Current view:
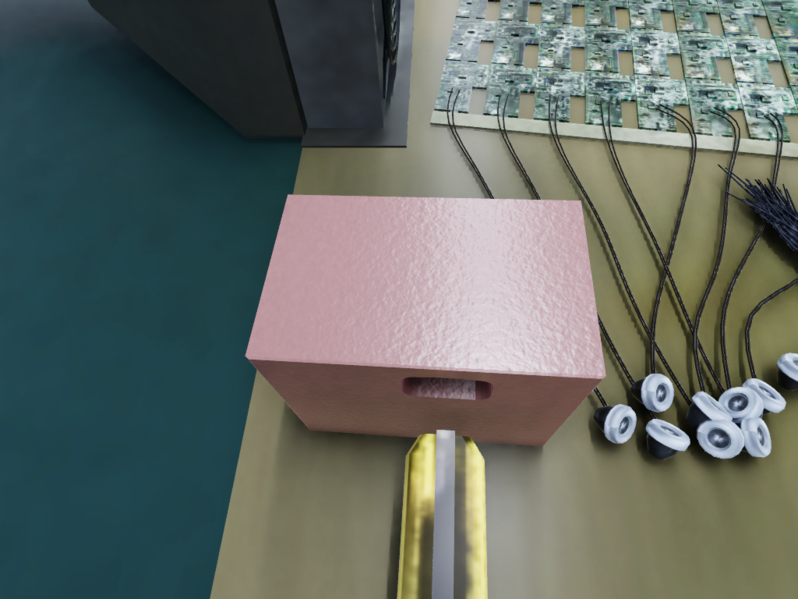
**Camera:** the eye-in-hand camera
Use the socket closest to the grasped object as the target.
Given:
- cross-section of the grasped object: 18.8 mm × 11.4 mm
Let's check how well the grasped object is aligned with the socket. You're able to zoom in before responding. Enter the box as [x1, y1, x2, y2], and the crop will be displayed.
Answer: [280, 309, 570, 599]
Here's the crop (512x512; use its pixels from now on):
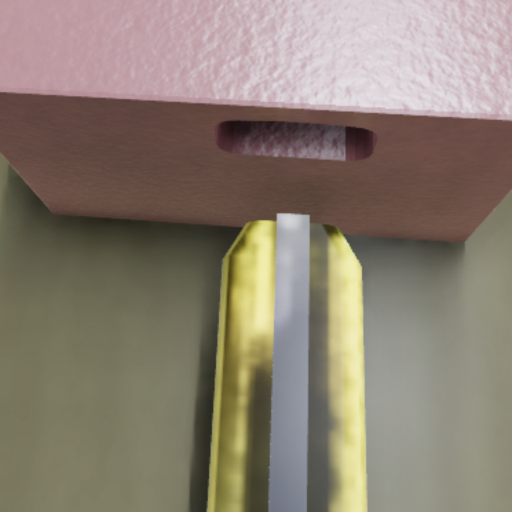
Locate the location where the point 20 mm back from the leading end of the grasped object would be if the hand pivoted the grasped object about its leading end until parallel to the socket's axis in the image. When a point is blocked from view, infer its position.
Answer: (286, 381)
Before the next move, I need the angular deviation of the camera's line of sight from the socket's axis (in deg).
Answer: 71
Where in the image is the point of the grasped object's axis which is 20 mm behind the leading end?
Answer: (288, 380)
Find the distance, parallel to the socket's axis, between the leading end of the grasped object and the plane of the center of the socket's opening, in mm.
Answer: 9.0 mm
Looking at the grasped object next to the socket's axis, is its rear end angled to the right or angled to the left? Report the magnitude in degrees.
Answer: 1° right
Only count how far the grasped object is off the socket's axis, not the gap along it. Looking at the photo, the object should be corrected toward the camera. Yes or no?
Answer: Yes
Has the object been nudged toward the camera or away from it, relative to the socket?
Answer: Away from it
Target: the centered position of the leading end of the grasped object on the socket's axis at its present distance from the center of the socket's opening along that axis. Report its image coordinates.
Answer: (292, 206)
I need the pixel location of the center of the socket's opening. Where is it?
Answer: (294, 140)
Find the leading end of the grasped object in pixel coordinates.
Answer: (292, 225)
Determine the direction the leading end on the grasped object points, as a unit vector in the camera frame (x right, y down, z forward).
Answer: [0.07, -0.86, 0.51]
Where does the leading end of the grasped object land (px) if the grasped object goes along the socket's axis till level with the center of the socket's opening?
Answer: (294, 164)
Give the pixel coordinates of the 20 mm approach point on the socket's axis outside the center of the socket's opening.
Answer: (289, 294)
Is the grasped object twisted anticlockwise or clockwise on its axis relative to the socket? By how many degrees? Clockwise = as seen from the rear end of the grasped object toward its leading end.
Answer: 0°
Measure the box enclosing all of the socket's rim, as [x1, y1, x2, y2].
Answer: [214, 120, 376, 160]
